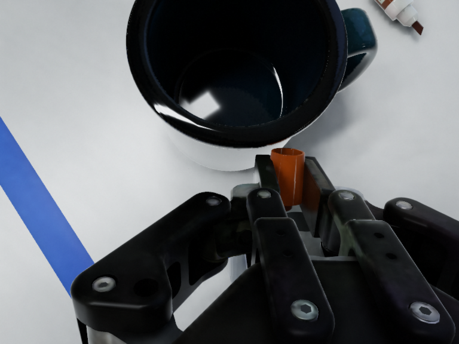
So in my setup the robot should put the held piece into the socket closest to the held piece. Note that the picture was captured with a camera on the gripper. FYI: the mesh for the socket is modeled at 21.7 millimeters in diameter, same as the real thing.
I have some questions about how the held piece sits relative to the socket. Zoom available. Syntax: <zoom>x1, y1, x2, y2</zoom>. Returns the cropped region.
<zoom>200, 130, 350, 280</zoom>
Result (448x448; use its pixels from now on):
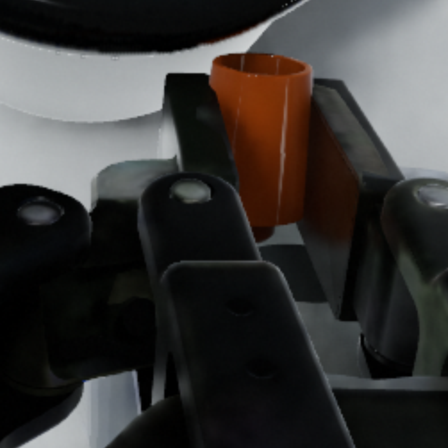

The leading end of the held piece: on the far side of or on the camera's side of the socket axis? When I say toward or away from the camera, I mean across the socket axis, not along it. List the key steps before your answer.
Leading end at (245, 235), socket at (300, 271)
Gap along the axis ≈ 6.6 mm
Pushed straight in, it lands at (242, 272)
Its miss has a component of 7.4 px towards the camera
Scale that way ≈ 2.64 px/mm
Offset = 7.4 / 2.64 = 2.8 mm
Answer: camera's side

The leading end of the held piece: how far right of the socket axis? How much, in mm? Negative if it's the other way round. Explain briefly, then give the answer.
Leading end at (245, 235), socket at (300, 271)
Gap along the axis ≈ 6.6 mm
Pushed straight in, it lands at (242, 272)
Its miss has a component of 58.1 px left
Scale that way ≈ 6.22 px/mm
Offset = 58.1 / 6.22 = 9.3 mm
Answer: -9.3
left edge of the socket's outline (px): (234, 264)
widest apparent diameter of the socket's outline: 135 px
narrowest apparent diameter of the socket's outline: 57 px
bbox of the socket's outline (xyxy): [234, 243, 368, 302]
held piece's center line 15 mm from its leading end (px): (254, 147)
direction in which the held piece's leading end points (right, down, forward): [-0.05, 0.95, 0.30]
